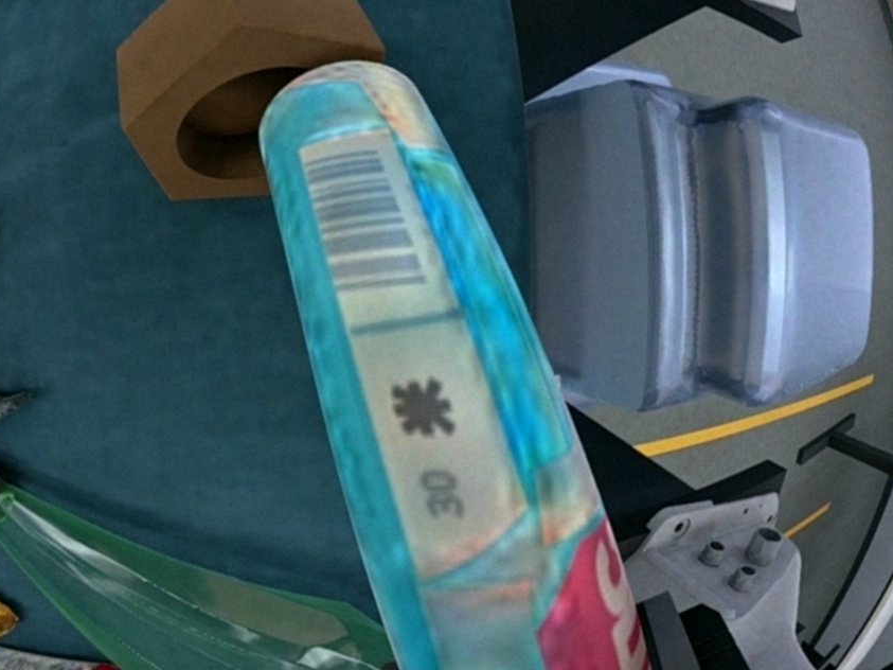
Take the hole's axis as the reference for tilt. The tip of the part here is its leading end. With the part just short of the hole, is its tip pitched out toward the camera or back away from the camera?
Back away from the camera
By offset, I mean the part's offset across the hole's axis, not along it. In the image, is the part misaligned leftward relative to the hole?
No
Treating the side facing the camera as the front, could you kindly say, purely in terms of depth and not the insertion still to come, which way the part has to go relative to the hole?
Toward the front
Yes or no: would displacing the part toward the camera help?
Yes
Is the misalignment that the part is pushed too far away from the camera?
Yes
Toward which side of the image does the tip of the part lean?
Right
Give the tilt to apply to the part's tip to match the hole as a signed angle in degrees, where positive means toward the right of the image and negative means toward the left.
-4°
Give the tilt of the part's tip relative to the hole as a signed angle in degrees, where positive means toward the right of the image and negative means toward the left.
+4°
